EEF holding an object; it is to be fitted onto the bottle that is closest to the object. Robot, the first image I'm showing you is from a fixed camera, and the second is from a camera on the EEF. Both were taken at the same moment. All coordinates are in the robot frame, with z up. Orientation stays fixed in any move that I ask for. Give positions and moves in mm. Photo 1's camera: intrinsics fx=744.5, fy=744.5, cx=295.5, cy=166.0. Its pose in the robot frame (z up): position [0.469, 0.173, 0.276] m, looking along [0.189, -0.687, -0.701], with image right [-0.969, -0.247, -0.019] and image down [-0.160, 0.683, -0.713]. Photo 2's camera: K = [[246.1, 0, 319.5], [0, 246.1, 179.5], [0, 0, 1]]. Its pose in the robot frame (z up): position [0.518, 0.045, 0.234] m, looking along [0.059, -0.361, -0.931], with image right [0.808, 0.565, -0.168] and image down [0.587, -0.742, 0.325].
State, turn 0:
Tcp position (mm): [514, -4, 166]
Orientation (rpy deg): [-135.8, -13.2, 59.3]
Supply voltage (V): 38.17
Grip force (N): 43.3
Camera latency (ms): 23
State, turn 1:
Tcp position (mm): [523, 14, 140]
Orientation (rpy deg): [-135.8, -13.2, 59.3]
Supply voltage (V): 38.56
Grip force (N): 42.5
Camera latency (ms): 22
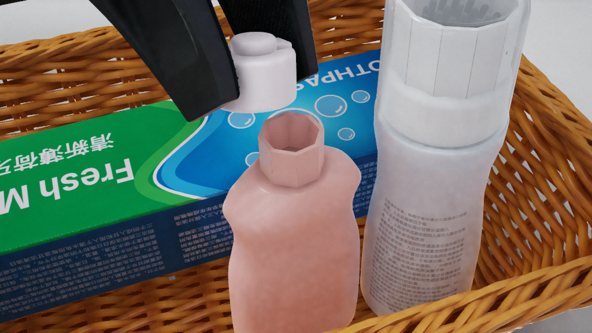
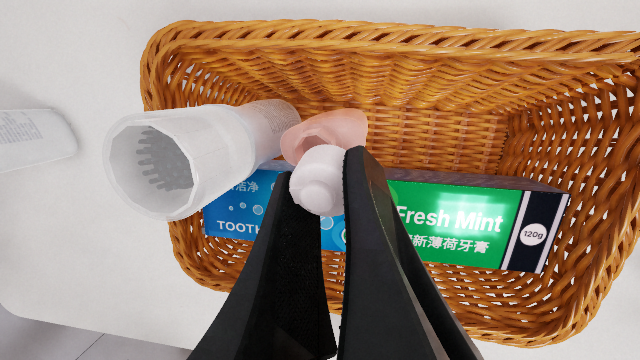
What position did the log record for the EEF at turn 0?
[514, -4, 166]
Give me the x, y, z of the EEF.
[523, 14, 140]
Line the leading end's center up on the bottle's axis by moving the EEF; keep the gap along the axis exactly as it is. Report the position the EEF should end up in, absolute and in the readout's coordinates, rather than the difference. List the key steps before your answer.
Now at [523, 14, 140]
Move by [-10, -3, 0]
x: 523 - 10 = 513
y: 14 - 3 = 11
z: 140 + 0 = 140
=> [513, 11, 140]
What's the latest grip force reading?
42.5 N
